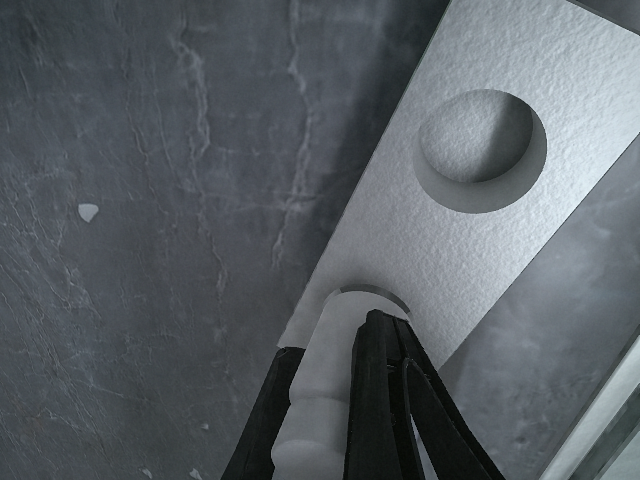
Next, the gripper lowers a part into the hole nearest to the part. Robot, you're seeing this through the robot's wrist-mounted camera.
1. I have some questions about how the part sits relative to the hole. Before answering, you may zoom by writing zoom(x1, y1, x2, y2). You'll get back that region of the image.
zoom(270, 180, 570, 480)
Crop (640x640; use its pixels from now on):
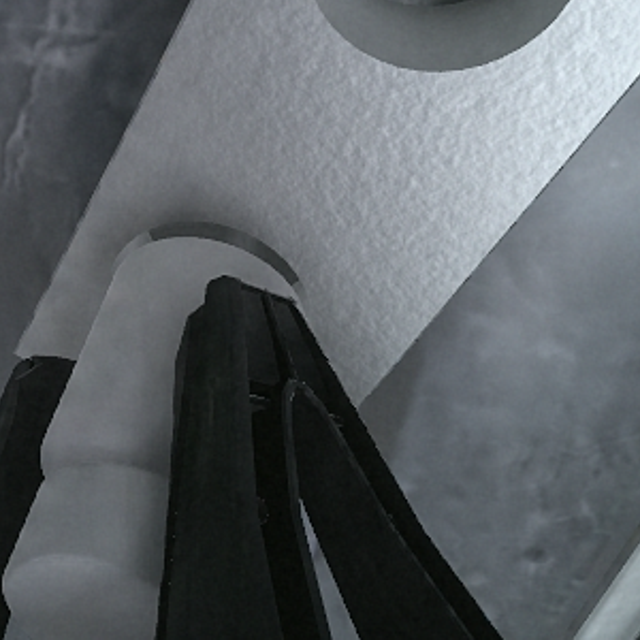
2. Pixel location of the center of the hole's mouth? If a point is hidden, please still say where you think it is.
[206, 309]
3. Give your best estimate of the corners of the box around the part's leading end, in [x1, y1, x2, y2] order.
[118, 230, 304, 369]
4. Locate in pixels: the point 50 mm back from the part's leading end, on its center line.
[111, 623]
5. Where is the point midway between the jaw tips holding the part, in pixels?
[148, 348]
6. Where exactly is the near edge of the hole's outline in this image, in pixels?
[231, 227]
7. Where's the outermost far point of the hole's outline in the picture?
[183, 383]
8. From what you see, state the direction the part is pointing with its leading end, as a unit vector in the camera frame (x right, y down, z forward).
[0.30, -0.56, 0.77]
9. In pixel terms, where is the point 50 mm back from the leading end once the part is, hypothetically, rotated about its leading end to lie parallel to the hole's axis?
[121, 587]
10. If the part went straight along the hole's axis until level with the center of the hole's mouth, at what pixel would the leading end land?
[211, 295]
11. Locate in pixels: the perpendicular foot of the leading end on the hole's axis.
[203, 317]
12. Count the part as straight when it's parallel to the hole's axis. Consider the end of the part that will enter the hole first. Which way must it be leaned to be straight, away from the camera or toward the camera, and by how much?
Away from the camera, 8.3°
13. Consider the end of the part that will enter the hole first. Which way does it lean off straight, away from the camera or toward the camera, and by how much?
Toward the camera, 8.3°
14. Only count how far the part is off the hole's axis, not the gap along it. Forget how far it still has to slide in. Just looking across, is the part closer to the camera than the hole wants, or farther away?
closer
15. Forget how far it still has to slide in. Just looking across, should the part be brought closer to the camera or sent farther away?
farther away
